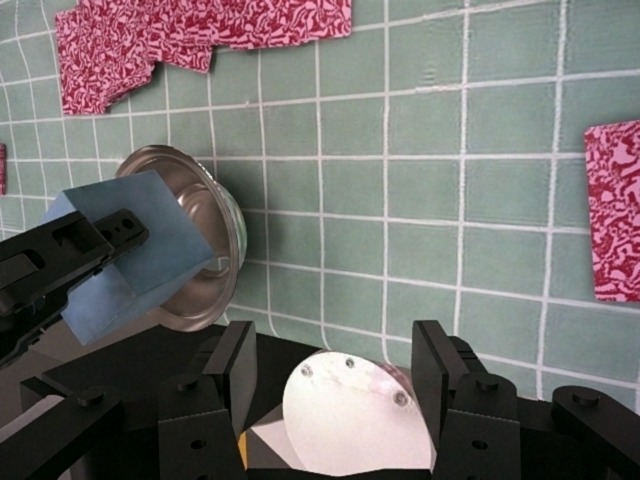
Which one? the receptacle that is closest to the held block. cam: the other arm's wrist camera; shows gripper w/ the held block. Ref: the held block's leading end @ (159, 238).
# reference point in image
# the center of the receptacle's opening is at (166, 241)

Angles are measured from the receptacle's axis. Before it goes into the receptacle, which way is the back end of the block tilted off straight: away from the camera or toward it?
The back end is tilted 3° toward the camera.
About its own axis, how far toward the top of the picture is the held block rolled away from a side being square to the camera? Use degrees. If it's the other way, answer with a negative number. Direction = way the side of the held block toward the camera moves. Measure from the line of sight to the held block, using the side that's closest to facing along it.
18
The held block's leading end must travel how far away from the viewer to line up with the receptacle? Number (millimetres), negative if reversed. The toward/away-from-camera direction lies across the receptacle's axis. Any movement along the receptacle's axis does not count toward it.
8.1
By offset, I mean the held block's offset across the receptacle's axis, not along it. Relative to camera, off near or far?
Near
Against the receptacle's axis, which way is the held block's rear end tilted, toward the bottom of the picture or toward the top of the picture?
Down
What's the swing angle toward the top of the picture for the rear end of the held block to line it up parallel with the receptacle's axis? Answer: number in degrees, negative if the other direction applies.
6
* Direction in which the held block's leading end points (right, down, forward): [0.45, -0.28, 0.85]
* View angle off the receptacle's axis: 50°
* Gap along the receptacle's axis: 11.4 mm
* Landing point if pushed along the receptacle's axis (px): (172, 235)
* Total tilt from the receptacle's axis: 7°
